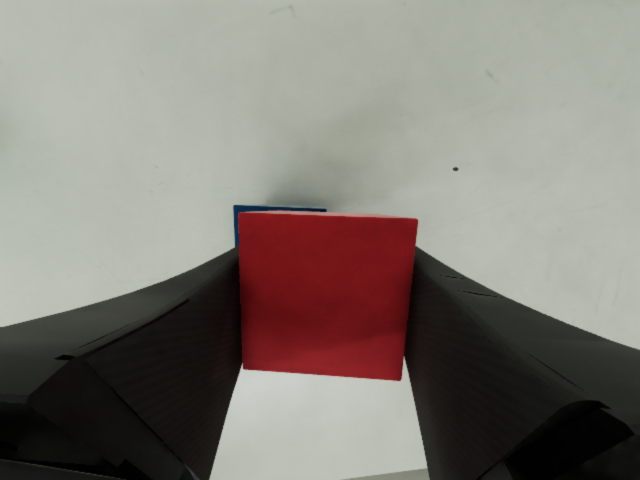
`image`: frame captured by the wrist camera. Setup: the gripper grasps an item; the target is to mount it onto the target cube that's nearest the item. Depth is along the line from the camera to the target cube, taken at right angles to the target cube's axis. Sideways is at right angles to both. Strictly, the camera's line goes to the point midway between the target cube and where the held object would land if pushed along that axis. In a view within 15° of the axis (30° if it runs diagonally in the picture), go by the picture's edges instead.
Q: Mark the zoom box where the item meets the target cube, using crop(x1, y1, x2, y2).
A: crop(180, 100, 500, 420)
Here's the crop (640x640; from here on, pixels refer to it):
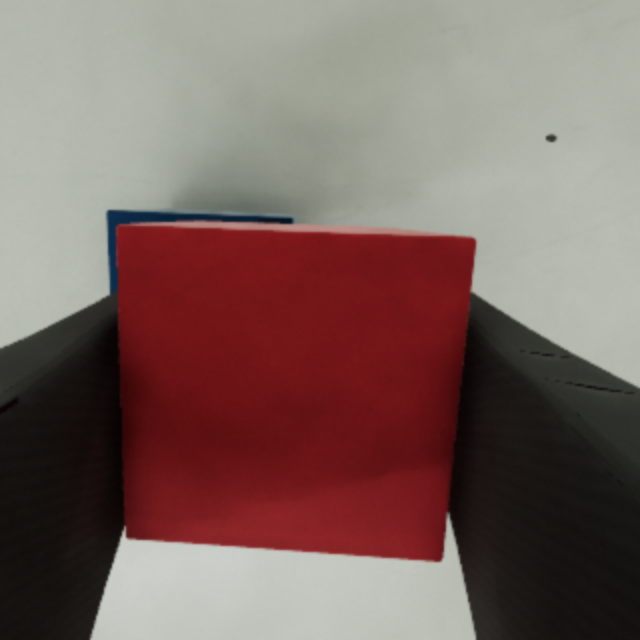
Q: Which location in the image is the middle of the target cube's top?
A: (198, 306)
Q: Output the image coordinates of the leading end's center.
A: (292, 318)
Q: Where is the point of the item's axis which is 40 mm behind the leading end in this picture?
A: (288, 375)
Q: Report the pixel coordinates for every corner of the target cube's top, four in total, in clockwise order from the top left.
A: (104, 208), (294, 216), (286, 397), (111, 386)
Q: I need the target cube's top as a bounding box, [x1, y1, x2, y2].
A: [104, 208, 294, 397]
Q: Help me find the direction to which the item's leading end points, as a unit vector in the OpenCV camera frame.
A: [0.05, -0.15, 0.99]
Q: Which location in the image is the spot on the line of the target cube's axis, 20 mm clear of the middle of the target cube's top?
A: (175, 327)
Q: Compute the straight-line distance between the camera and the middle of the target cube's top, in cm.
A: 11.4 cm
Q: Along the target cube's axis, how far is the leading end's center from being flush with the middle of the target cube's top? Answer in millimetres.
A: 1.7 mm
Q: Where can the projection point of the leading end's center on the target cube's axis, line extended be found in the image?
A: (196, 307)
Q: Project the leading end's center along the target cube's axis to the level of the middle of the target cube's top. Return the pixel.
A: (292, 317)
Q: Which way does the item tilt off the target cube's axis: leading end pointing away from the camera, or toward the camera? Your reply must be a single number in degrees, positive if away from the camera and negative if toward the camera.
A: 2
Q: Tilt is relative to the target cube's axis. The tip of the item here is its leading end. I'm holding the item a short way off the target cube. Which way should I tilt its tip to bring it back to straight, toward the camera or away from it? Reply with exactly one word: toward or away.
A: toward
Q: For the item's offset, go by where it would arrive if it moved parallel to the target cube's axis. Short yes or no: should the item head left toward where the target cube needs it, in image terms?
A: Yes
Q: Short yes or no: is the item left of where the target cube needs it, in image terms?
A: No
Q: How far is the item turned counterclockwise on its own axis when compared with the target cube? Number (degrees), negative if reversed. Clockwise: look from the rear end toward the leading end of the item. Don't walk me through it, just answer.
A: 0
